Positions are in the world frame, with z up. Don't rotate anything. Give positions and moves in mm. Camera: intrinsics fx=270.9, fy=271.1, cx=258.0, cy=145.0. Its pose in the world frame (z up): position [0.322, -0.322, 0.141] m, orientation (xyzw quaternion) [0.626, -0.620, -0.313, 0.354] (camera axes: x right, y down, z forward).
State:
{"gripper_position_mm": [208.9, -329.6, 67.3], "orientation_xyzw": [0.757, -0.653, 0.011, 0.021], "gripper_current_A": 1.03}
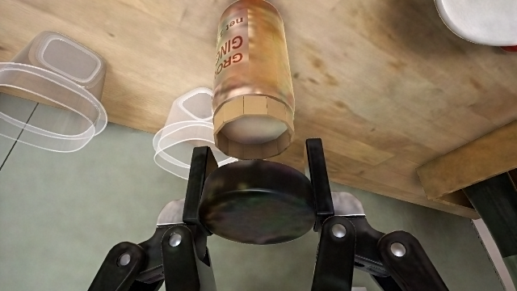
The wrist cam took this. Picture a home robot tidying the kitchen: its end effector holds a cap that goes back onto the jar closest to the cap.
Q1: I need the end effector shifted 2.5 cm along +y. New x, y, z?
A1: [208.9, -304.6, 67.3]
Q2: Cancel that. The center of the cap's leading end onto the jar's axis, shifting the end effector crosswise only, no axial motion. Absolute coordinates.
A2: [205.1, -329.1, 67.3]
